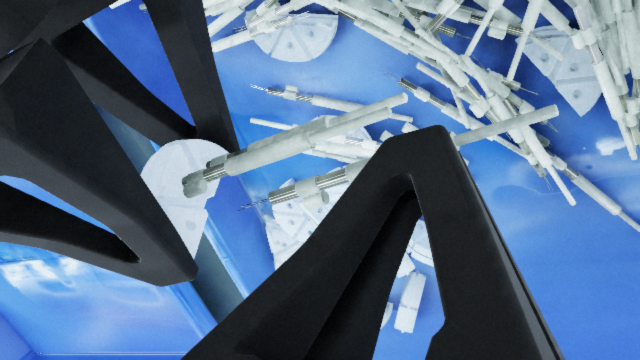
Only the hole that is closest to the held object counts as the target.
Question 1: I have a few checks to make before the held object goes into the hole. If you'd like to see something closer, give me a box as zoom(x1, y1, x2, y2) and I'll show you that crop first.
zoom(160, 90, 370, 300)
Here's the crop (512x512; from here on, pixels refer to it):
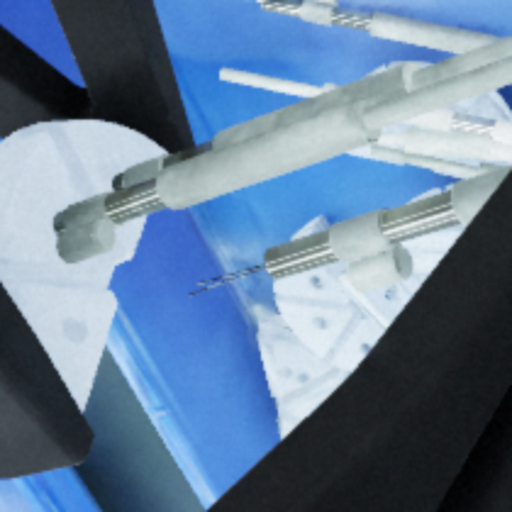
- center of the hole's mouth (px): (73, 328)
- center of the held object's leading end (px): (191, 290)
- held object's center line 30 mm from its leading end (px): (435, 214)
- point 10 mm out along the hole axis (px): (139, 309)
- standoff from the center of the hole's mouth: 0.016 m
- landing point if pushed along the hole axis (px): (82, 322)
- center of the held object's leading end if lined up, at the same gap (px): (183, 296)
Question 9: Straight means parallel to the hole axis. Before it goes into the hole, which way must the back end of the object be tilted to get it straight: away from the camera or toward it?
The back end must be tilted 4° toward the camera.
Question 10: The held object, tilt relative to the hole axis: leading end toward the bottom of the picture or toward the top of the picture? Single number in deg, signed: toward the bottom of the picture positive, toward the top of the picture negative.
1
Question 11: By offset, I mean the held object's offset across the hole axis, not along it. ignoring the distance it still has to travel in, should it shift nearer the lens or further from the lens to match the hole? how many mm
nearer the lens, 2 mm
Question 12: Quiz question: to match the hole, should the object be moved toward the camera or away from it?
Toward it
